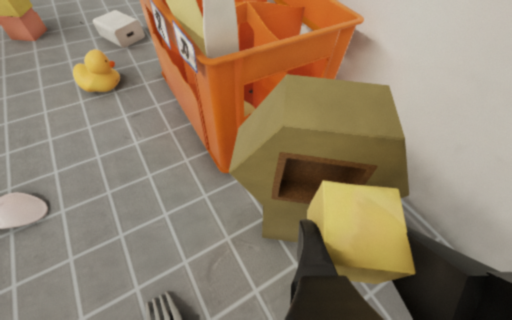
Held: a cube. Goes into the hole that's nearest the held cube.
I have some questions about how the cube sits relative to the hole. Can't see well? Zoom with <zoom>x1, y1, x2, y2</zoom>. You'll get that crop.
<zoom>232, 40, 512, 320</zoom>
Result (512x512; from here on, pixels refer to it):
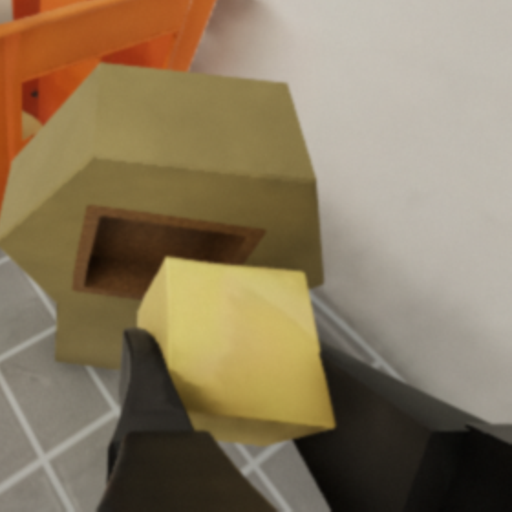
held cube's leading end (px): [211, 291]
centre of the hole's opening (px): [156, 264]
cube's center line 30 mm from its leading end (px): [224, 408]
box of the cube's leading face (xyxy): [135, 255, 309, 320]
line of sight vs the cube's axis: 66°
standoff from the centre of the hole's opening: 9.8 mm
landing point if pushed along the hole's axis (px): [208, 260]
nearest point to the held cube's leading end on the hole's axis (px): [157, 294]
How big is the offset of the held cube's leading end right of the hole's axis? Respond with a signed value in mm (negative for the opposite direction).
14.5
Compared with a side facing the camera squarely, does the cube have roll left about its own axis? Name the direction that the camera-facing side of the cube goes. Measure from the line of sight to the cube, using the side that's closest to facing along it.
no
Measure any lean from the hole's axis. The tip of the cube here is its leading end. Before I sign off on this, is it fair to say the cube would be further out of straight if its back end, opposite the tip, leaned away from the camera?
Yes
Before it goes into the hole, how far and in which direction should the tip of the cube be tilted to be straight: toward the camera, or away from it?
4° away from the camera
